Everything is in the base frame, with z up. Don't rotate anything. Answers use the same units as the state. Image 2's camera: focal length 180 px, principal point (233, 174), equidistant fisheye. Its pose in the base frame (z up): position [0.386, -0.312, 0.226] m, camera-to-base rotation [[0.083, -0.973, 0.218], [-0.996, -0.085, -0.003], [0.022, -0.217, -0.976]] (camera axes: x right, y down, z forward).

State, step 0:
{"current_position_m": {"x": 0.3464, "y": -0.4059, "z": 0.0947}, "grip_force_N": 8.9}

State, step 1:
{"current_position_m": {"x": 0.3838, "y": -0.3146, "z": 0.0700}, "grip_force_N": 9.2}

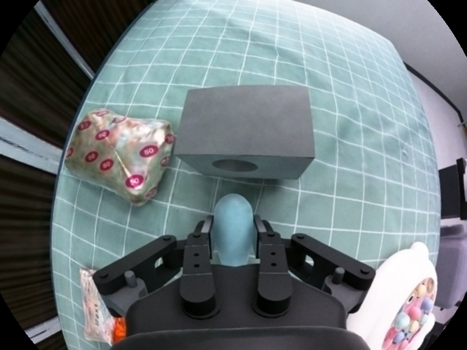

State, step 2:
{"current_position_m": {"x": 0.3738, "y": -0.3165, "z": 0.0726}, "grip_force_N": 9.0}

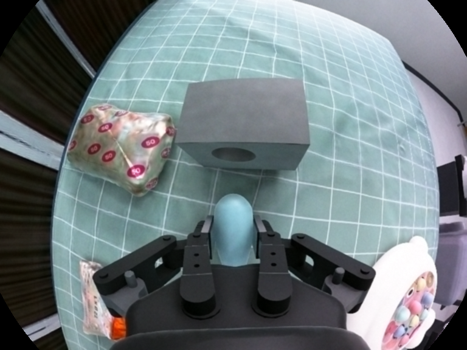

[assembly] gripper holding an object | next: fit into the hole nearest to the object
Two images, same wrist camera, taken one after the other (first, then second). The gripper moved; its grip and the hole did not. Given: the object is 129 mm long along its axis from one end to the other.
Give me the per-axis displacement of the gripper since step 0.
{"x": 0.0274, "y": 0.0894, "z": -0.0221}

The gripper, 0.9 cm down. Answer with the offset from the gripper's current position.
{"x": 0.0000, "y": 0.0000, "z": -0.0090}
